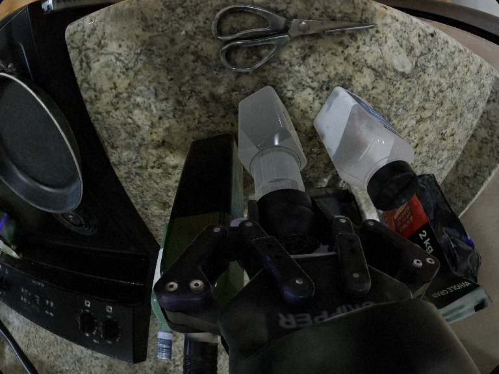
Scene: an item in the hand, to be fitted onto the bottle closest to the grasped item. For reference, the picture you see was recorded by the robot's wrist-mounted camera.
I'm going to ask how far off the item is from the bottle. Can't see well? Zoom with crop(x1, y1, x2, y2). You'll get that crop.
crop(210, 140, 340, 270)
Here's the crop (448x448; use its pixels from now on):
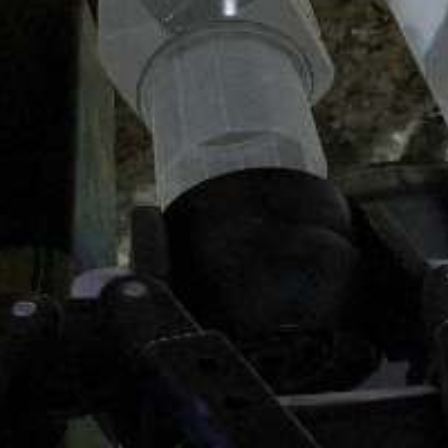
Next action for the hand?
Swing the item's rear end 3° towards the camera, pivoting on its leading end. Move the item 8.5 mm towards the camera. Then slide it straight on.
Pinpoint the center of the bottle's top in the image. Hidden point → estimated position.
(242, 188)
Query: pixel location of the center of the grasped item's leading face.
(251, 229)
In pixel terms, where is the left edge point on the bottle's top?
(158, 203)
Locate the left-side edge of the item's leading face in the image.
(155, 245)
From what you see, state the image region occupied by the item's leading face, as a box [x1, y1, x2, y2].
[154, 165, 346, 280]
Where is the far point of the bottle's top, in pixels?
(251, 239)
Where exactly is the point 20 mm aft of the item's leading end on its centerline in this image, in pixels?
(263, 301)
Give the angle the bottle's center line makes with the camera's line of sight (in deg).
49
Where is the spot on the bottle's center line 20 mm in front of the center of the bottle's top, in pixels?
(254, 255)
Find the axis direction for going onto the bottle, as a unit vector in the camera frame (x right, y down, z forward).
[-0.04, -0.72, 0.69]
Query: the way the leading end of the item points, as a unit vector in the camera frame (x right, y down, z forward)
[-0.04, -0.76, 0.65]
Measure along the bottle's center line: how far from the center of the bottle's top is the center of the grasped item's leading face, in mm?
6.1 mm
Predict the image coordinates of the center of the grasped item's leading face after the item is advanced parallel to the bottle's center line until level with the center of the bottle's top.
(248, 209)
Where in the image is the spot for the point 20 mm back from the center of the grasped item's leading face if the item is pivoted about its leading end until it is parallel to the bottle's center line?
(263, 298)
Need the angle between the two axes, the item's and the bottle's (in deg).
3
